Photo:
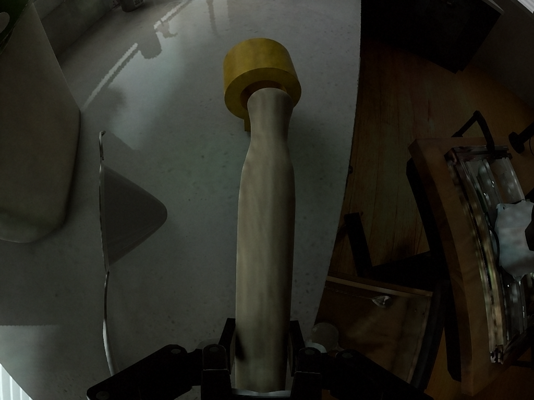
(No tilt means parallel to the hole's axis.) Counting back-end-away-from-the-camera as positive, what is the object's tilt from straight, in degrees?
3 degrees
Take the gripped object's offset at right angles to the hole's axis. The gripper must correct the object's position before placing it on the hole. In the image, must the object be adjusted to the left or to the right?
To the left
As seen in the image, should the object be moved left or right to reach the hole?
Left
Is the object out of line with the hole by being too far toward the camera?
Yes
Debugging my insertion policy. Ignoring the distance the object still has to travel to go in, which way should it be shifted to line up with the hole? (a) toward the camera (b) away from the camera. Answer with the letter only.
b
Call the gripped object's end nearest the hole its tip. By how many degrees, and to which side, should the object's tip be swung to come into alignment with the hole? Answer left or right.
10 degrees, left
